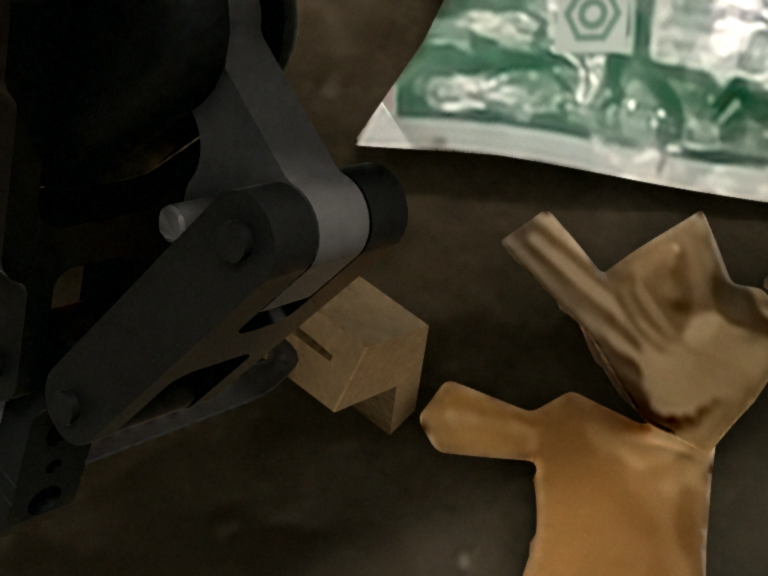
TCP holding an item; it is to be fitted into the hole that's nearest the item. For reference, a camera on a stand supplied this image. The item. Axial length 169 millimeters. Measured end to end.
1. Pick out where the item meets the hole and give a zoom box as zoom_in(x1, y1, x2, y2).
zoom_in(220, 280, 350, 410)
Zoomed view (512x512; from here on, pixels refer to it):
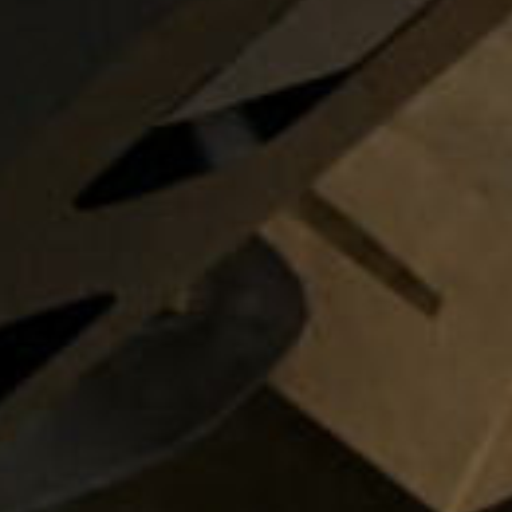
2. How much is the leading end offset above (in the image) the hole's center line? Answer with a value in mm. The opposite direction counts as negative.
-1
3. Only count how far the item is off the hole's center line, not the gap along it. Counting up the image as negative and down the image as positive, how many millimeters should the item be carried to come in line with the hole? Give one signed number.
-1 mm
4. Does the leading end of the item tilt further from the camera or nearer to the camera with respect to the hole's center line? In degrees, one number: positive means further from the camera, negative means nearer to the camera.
-12
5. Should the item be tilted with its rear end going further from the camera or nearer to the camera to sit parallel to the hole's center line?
Nearer
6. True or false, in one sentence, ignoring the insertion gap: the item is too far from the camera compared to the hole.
True, it is too far from the camera.
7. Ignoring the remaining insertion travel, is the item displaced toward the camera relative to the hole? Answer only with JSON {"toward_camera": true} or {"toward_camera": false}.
{"toward_camera": false}
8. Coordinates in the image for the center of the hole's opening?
(297, 199)
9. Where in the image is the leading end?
(255, 236)
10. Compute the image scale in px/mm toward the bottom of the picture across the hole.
16.9
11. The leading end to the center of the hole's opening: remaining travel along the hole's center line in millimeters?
3 mm
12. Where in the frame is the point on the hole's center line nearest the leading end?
(268, 208)
